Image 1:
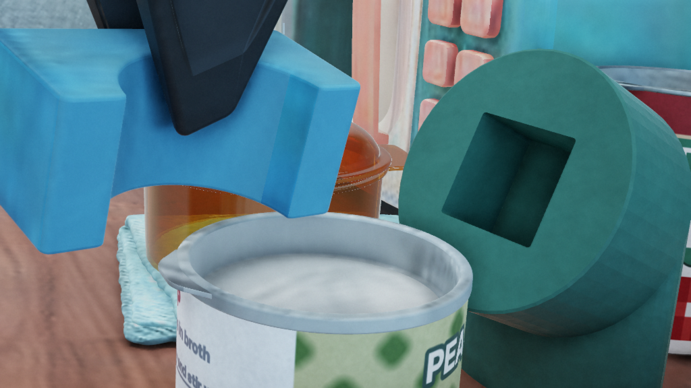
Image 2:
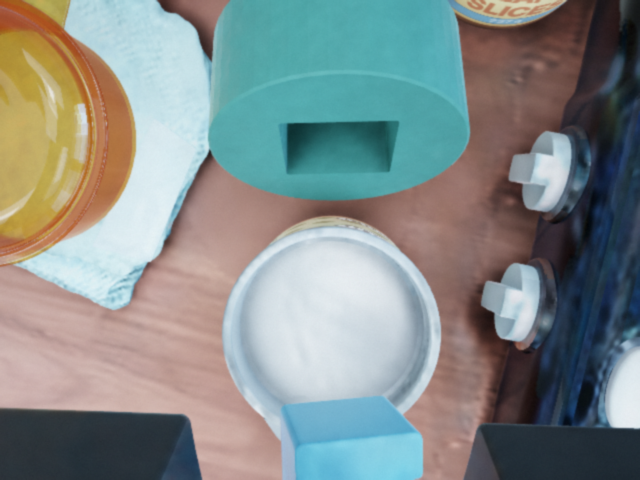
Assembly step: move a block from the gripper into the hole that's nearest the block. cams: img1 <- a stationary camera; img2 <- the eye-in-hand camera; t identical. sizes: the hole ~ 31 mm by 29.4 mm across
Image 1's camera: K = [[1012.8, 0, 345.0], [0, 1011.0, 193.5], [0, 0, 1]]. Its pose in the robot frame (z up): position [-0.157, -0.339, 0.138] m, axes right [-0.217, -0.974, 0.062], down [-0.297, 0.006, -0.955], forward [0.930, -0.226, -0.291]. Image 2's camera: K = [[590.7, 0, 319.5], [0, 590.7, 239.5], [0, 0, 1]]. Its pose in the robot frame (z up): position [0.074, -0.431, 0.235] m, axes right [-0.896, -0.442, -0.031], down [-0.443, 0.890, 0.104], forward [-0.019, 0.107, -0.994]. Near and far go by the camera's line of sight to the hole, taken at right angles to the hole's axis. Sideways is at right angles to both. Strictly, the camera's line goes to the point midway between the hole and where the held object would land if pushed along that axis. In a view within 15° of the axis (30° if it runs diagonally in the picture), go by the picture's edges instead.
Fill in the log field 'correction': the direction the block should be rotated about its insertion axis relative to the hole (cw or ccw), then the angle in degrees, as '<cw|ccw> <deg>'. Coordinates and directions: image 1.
ccw 12
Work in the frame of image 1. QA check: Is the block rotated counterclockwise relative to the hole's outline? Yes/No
No
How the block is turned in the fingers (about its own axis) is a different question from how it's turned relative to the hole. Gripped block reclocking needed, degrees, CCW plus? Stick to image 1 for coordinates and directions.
+12°
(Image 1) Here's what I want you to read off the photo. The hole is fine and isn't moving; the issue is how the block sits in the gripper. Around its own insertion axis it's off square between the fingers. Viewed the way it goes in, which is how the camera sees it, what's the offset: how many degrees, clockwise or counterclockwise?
12 degrees clockwise
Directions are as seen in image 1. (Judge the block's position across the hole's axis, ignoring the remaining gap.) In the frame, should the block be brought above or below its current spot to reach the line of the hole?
Above
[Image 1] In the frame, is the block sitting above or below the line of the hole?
Below
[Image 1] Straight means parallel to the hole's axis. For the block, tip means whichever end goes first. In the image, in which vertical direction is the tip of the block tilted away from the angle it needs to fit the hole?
Up
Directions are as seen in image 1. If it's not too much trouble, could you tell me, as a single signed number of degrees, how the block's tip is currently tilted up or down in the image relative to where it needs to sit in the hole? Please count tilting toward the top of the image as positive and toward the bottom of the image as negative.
+23°
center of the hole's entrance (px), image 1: x=505, y=177
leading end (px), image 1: x=303, y=119
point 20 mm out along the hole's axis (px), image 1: x=460, y=152
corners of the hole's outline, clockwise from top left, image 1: x=483, y=111, x=576, y=138, x=529, y=248, x=440, y=212
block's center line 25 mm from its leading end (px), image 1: x=201, y=126
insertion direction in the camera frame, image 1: [0.66, 0.28, 0.70]
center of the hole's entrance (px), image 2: x=338, y=149
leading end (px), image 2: x=346, y=416
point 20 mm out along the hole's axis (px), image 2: x=340, y=216
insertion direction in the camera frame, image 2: [-0.01, -0.94, 0.34]
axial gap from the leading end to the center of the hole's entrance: 70.6 mm
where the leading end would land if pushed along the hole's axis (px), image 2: x=339, y=165
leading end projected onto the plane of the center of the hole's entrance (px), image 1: x=491, y=211
